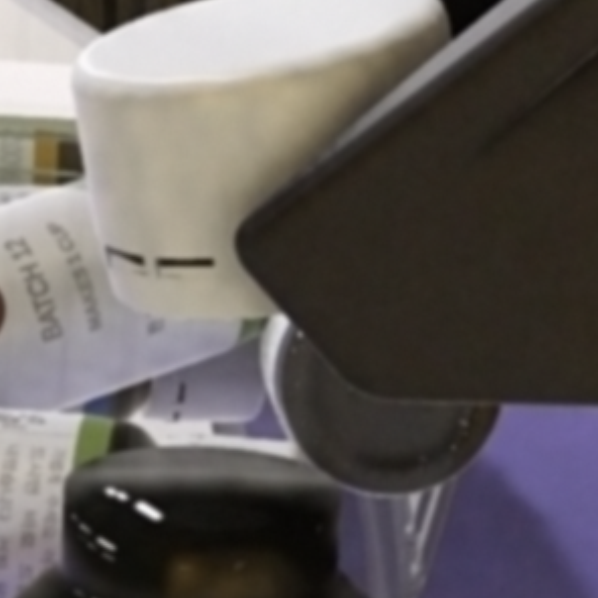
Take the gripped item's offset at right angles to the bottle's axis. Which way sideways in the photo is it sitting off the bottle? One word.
right
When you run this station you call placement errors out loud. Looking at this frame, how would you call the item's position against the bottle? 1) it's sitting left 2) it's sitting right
2
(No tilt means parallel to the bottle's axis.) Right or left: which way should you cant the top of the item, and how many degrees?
Right, 13 degrees
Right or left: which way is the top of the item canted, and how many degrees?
Left, 13 degrees
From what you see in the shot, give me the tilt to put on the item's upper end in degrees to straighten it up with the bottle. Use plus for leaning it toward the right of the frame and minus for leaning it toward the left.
13°
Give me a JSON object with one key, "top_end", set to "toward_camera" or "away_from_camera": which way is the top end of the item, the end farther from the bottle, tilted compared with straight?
{"top_end": "toward_camera"}
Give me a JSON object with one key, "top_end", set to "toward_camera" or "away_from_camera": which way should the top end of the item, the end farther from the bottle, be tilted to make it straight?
{"top_end": "away_from_camera"}
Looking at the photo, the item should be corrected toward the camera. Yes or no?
No
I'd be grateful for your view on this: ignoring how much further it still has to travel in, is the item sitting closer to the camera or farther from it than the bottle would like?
closer
